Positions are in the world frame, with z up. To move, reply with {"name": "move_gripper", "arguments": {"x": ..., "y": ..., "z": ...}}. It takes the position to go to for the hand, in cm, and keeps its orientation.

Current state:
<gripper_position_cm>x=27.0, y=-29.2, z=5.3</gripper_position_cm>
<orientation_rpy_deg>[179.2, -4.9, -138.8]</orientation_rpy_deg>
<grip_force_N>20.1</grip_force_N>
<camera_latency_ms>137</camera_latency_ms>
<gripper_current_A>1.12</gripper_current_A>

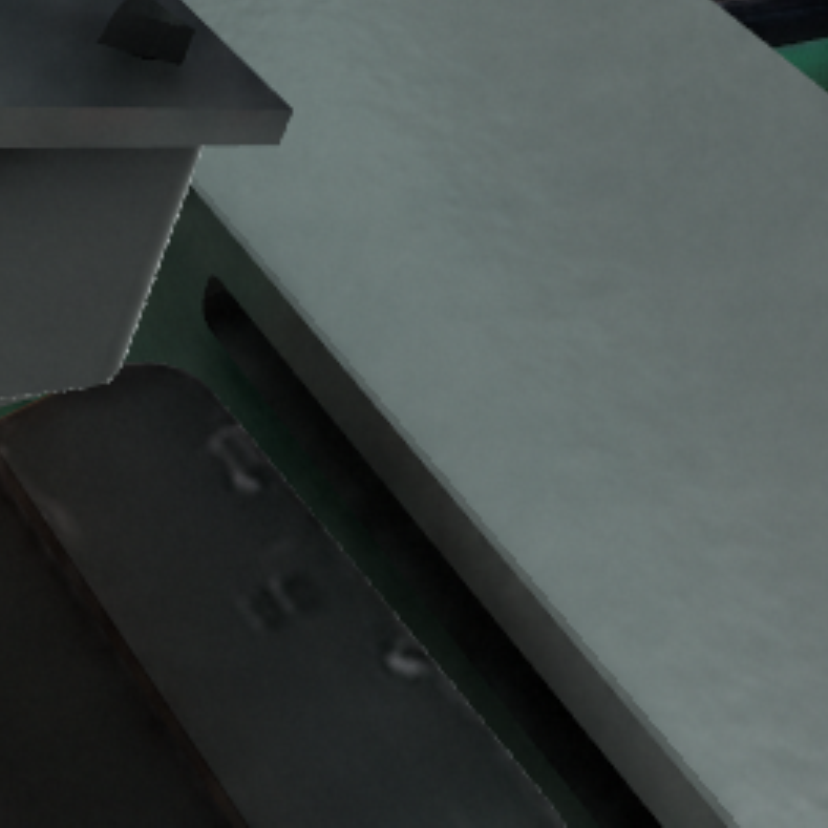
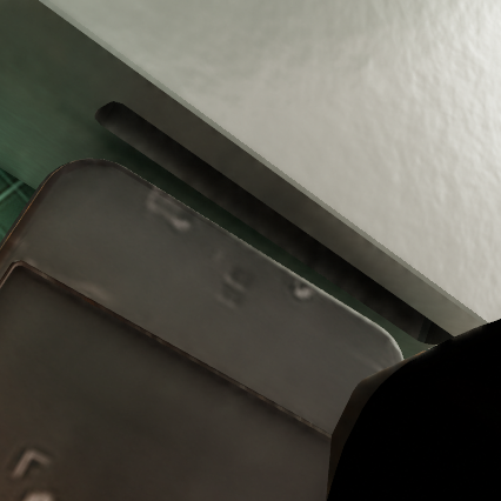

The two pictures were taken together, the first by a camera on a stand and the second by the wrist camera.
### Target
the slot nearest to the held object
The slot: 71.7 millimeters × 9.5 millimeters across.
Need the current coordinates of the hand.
x=27.0, y=-29.2, z=5.3

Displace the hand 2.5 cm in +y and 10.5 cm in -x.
{"name": "move_gripper", "arguments": {"x": 16.5, "y": -26.7, "z": 5.3}}
